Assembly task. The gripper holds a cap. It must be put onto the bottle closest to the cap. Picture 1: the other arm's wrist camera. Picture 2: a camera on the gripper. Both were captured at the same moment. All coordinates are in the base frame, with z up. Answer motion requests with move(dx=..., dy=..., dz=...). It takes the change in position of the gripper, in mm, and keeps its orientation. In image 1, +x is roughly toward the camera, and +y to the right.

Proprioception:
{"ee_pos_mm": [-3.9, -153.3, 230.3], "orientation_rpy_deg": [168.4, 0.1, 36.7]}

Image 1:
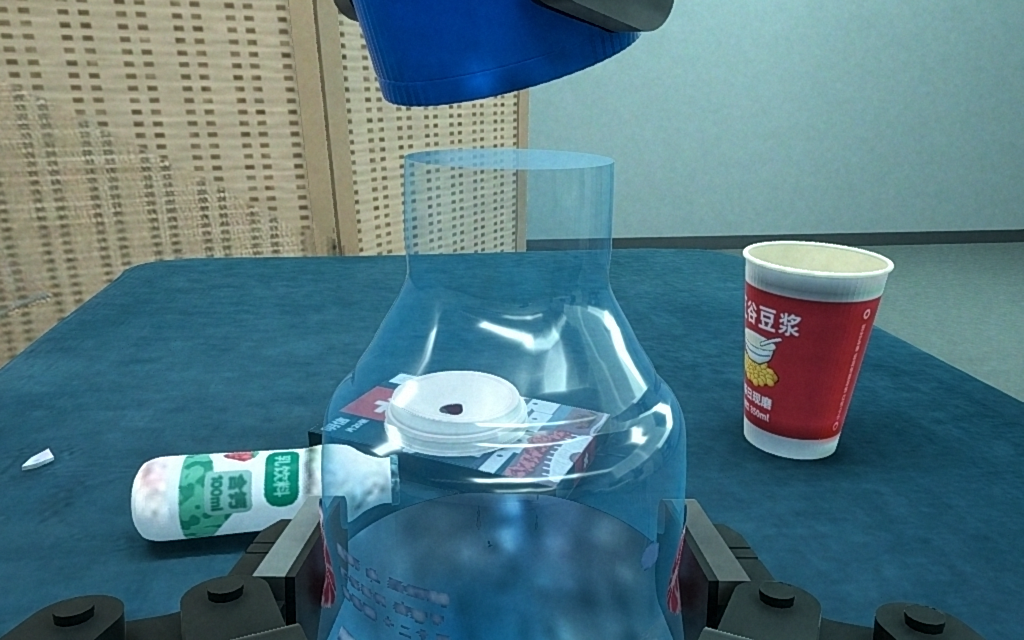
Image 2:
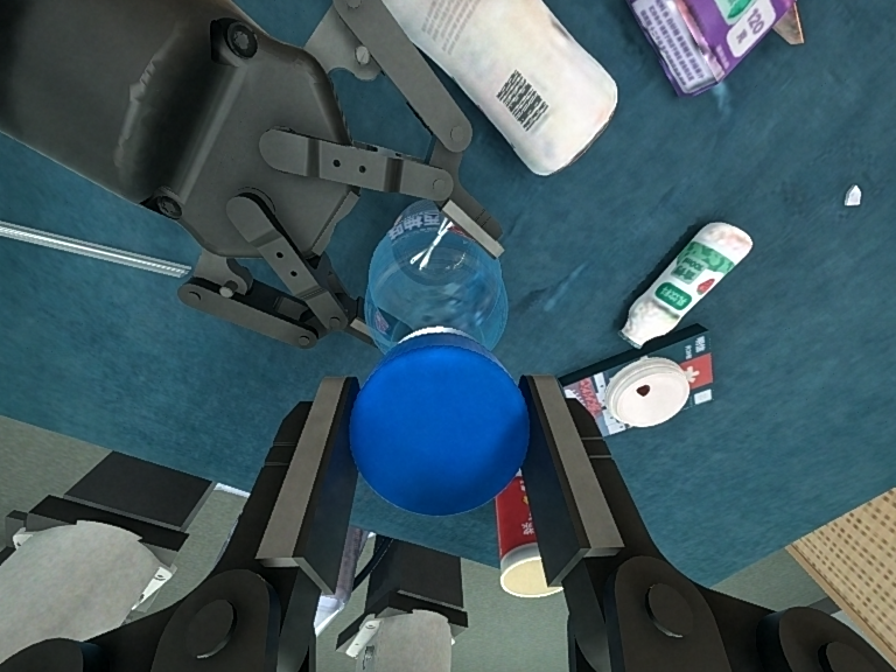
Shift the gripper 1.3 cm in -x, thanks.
move(dx=-13.0, dy=0.0, dz=0.0)
